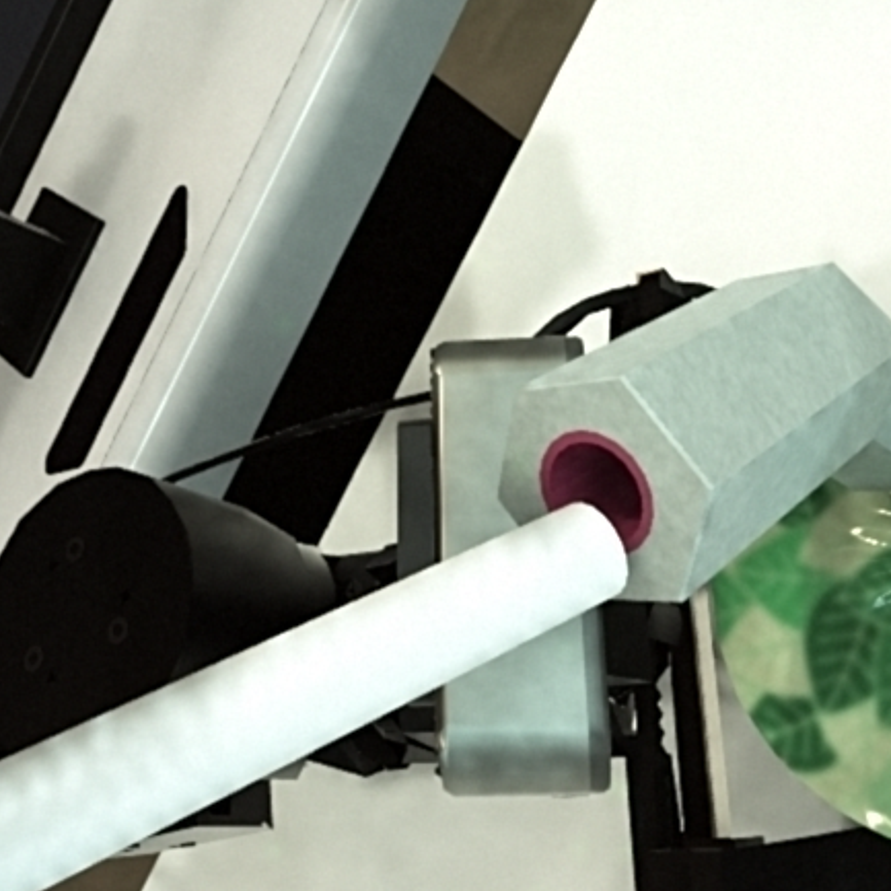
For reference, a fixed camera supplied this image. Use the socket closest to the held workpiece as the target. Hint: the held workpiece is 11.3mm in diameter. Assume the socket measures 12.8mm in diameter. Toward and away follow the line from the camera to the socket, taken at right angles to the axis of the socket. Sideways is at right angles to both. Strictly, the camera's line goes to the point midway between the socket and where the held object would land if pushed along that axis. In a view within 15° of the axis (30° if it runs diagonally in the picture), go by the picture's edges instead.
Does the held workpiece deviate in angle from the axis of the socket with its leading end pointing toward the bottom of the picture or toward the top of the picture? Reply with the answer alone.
Down
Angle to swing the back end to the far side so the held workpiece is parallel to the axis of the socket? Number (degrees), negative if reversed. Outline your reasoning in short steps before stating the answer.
If it were straight, the held workpiece would be seen about 43° from end-on
It's seen about 56° from end-on
Its back end leans 56 - 43 = 13° to the far side, so its leading end points to the near side
Final answer: -13
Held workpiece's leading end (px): [592, 549]
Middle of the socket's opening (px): [594, 494]
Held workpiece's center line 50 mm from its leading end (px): [182, 747]
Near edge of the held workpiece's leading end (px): [616, 532]
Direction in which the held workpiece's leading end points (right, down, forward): [0.81, -0.30, 0.50]
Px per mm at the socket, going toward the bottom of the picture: 8.7
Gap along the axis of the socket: 3.9 mm
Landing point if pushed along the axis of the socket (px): [611, 536]
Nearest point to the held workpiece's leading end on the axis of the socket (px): [575, 506]
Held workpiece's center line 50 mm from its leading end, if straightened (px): [255, 790]
